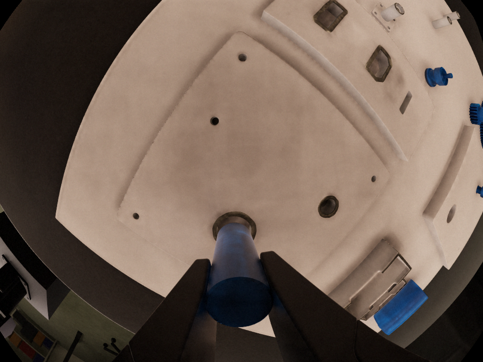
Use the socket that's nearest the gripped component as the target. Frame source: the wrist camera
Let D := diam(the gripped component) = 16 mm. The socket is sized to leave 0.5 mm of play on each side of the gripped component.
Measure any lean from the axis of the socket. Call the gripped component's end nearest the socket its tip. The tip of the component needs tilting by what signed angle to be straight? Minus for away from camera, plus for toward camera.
+14°
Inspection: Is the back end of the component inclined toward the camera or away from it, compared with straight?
The back end is inclined 14° toward the camera.
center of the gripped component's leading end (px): [234, 238]
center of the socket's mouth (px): [233, 231]
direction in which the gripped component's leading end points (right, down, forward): [-0.06, -0.04, 1.00]
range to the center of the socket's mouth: 9.7 cm
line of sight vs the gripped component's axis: 19°
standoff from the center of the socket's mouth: 6 mm
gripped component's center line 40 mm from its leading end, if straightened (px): [238, 309]
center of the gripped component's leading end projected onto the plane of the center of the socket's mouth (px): [234, 232]
